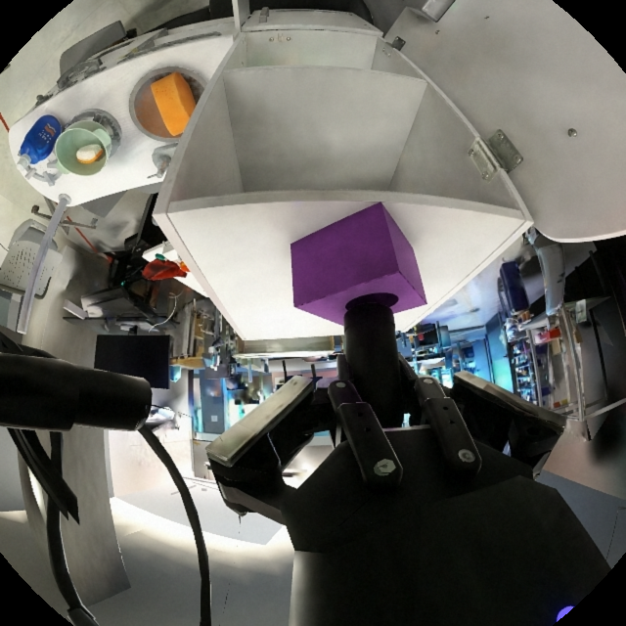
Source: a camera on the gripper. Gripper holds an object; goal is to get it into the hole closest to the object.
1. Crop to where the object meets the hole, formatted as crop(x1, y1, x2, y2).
crop(270, 240, 450, 420)
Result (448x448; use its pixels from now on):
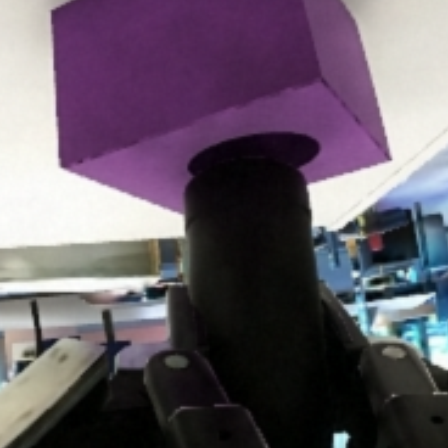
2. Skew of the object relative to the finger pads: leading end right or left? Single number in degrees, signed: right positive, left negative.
0
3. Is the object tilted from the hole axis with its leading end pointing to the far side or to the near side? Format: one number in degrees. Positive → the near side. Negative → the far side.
-13
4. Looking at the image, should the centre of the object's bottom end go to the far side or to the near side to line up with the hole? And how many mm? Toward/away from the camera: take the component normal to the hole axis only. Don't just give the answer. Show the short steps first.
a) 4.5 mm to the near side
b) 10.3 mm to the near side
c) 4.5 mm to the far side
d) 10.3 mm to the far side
Leading end at (244, 187), hole at (254, 159)
Gap along the axis ≈ 3.2 mm
Pushed straight in, it lands at (243, 175)
Its miss has a component of 13.6 px to the far side
Scale that way ≈ 1.32 px/mm
Offset = 13.6 / 1.32 = 10.3 mm
Answer: b
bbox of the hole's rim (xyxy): [187, 131, 320, 182]
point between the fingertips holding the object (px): (244, 315)
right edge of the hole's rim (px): (320, 148)
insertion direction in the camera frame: [-0.08, -0.94, 0.33]
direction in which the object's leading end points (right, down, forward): [0.02, -0.85, 0.52]
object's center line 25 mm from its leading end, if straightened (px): (258, 282)
